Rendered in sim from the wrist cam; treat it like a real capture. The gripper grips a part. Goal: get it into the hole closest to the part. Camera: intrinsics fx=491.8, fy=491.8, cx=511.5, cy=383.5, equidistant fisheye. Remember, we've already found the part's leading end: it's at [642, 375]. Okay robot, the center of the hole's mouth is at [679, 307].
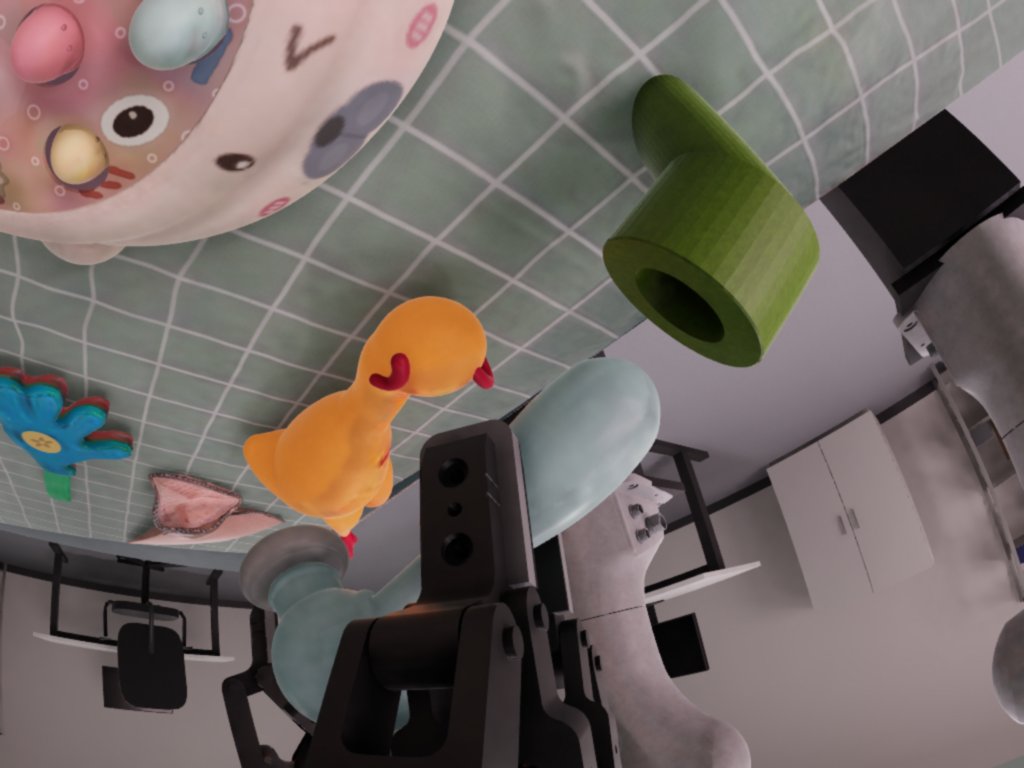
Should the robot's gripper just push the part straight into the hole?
Not yet. Swing the part's tail end 7 degrees right and 11 degrees to the far side, pivoting on its leading end. Move the part 0.0032 m left and 0.0199 m to the far side. Then slide it straight in.
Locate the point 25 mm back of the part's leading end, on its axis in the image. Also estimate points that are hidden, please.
[577, 440]
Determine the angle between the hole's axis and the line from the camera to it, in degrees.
69 degrees
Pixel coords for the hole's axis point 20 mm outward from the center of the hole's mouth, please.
[643, 355]
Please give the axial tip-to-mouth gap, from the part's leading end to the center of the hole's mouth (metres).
0.0295 m
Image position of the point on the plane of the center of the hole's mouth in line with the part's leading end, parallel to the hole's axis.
[702, 293]
